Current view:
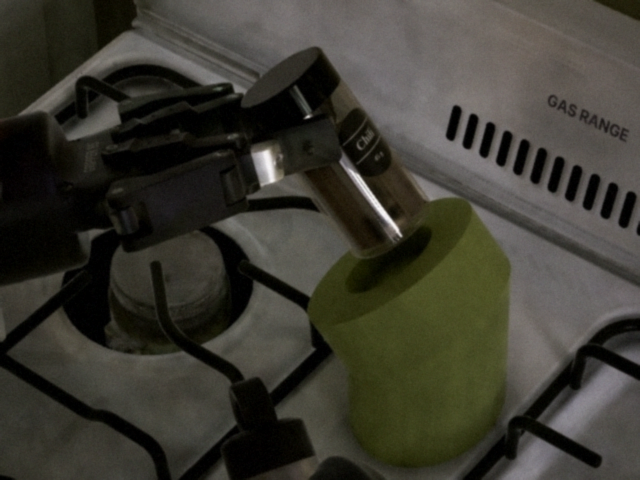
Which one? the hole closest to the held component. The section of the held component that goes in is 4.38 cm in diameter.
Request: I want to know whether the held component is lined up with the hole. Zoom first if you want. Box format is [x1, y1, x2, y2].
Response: [200, 40, 590, 430]
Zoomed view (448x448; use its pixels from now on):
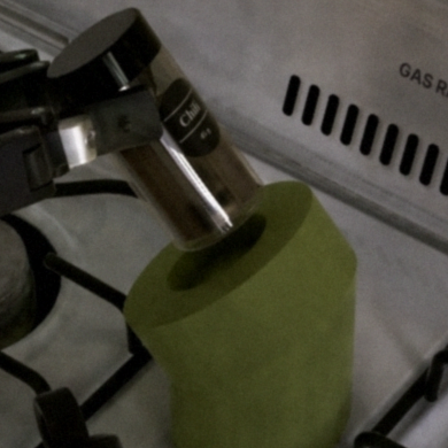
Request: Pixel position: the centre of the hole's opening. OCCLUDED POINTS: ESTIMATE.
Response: (215, 251)
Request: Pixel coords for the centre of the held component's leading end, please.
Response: (222, 218)
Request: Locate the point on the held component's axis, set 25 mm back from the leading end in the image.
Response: (187, 171)
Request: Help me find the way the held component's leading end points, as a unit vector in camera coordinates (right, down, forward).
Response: [0.57, 0.76, 0.32]
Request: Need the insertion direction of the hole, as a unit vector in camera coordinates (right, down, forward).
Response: [0.56, 0.76, 0.32]
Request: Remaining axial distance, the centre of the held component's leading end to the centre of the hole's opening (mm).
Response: 10.5 mm
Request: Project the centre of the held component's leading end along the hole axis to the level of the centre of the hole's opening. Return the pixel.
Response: (236, 238)
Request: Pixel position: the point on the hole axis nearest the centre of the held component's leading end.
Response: (201, 232)
